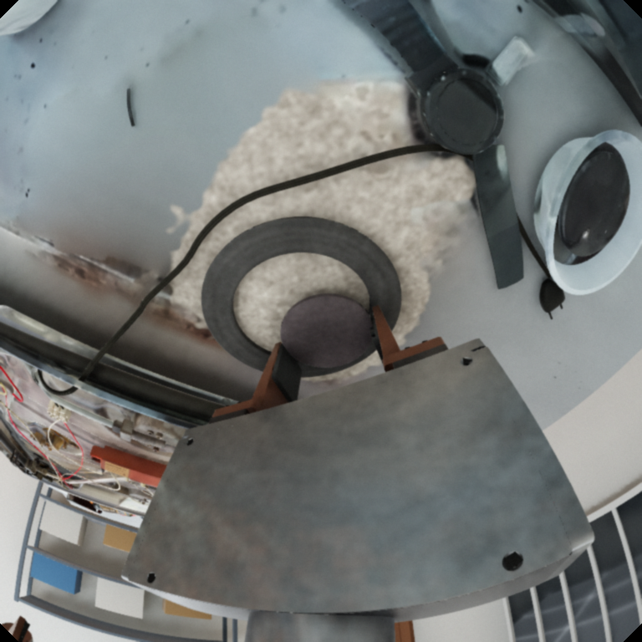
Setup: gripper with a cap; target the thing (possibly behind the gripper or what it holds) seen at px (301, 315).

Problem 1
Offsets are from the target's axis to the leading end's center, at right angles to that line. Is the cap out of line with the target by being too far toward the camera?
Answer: No
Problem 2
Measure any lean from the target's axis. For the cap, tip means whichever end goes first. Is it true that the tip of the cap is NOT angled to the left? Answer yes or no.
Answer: yes
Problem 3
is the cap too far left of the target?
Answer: no
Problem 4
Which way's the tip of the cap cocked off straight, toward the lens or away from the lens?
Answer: Away
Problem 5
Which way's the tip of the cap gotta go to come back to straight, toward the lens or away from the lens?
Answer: Toward
